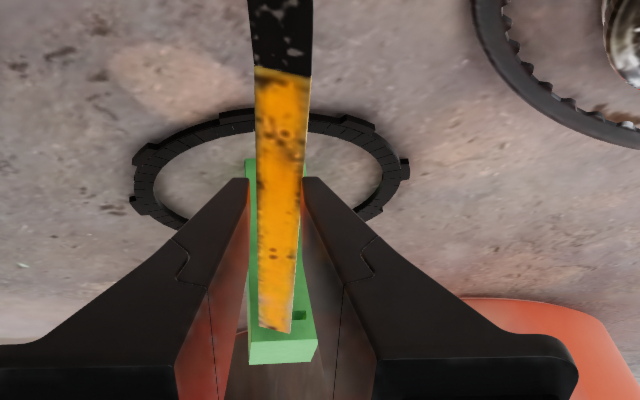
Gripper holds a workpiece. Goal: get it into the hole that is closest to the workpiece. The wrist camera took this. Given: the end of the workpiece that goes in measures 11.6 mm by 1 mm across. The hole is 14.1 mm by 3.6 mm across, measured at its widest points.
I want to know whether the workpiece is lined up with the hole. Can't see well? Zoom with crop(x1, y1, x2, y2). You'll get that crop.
crop(210, 260, 310, 360)
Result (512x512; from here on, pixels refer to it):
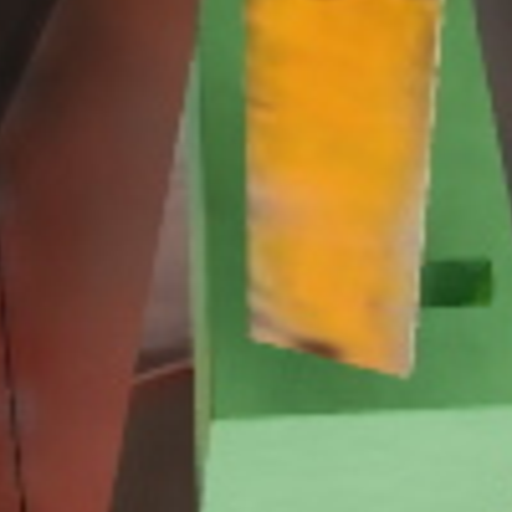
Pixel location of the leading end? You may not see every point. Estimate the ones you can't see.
(330, 353)
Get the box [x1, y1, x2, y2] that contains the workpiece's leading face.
[249, 326, 412, 380]
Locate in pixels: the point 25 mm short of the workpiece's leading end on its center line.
(332, 211)
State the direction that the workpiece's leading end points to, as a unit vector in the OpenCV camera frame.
[-0.06, 0.52, 0.85]
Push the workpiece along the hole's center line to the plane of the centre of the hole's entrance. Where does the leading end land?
(324, 384)
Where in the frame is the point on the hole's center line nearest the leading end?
(404, 251)
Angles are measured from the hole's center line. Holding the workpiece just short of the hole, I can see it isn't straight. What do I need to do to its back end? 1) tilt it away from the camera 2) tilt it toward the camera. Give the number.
2
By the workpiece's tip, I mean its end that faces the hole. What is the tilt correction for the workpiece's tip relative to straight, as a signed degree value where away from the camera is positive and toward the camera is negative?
+4°
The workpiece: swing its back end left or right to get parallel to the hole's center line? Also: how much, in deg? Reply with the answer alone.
4° right
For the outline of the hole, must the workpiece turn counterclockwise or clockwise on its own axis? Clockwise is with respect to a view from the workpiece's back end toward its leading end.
Counterclockwise
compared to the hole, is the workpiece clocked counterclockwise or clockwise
clockwise
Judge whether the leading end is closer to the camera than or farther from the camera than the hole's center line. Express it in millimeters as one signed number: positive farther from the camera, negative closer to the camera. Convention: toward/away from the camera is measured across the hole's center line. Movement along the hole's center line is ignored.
-8.3
